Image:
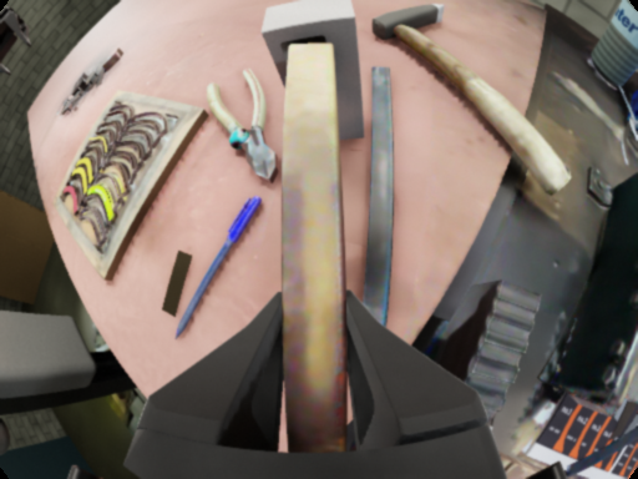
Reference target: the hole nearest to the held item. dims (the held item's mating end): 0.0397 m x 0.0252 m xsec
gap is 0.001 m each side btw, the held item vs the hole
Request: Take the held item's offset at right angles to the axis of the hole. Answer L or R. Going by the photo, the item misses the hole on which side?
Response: R
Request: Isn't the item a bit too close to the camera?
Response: Yes
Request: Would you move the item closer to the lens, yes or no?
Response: No
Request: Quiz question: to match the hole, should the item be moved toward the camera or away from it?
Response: Away from it
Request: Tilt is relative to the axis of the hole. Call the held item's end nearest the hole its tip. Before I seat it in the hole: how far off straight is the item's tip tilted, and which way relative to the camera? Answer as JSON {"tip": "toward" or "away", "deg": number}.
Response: {"tip": "toward", "deg": 3.7}
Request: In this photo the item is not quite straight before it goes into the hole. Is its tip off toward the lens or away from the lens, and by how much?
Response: Toward the lens, 3.7°
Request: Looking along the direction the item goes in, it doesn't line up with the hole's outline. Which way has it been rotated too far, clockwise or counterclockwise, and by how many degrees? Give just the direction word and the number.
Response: clockwise 9.9
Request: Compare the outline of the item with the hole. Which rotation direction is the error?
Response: Clockwise
